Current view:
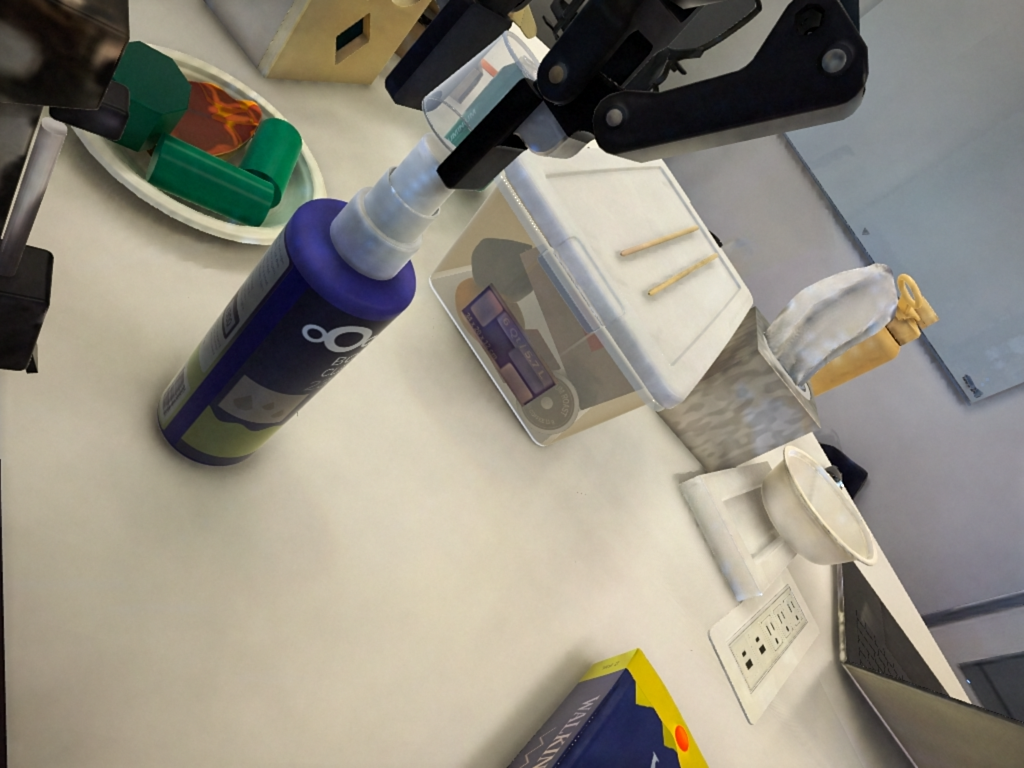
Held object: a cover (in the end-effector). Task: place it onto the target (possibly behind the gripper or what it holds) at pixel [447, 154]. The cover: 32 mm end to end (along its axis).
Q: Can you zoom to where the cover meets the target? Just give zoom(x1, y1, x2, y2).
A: zoom(370, 0, 590, 220)
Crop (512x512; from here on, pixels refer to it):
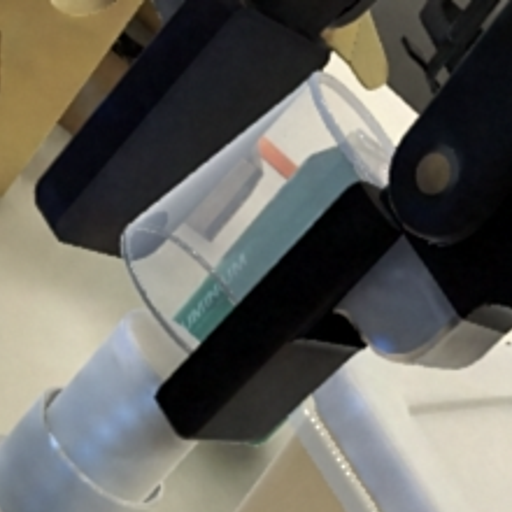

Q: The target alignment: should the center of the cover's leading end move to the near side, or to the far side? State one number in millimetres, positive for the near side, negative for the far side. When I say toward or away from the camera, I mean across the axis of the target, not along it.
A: 6.8

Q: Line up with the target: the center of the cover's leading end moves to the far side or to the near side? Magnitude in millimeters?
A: 6.8 mm to the near side

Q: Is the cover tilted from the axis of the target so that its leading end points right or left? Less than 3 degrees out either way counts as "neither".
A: Left

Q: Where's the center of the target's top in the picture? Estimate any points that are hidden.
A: [181, 358]

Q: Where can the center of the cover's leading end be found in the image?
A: [194, 308]

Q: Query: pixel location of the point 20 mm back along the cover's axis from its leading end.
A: [300, 203]

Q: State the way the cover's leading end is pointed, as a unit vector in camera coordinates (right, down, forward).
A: [-0.73, 0.44, 0.53]

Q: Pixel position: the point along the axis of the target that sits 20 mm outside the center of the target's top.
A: [279, 247]

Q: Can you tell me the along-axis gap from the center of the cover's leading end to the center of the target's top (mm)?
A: 3.5

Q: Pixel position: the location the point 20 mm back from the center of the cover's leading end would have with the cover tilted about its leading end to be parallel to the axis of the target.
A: [292, 195]

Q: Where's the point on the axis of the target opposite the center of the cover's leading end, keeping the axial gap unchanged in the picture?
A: [197, 340]

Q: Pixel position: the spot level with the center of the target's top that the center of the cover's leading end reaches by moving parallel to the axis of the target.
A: [178, 326]

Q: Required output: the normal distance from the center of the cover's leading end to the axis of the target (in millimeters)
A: 7.4
